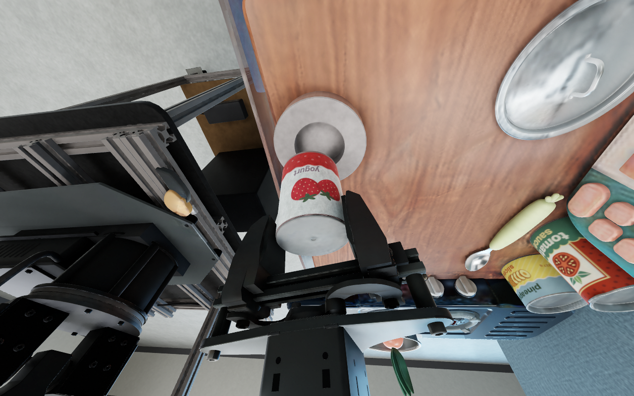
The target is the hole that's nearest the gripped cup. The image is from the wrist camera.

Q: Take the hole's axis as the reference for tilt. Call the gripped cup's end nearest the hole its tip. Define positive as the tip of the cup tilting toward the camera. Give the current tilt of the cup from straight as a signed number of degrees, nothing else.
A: 6
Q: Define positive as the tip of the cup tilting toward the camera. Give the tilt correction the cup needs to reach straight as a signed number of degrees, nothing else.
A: -6
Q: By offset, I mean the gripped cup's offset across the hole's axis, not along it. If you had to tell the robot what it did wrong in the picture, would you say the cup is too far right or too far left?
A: I'd say it's too far left.
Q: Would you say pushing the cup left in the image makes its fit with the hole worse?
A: Yes
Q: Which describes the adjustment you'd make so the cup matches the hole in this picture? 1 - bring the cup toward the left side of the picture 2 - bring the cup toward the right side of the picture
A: 2
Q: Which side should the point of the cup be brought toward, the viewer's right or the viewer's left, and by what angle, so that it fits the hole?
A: The viewer's right, 8°
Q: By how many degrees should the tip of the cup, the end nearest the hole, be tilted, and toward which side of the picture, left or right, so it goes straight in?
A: 8° to the right
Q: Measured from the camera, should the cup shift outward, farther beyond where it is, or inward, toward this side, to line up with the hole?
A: Inward
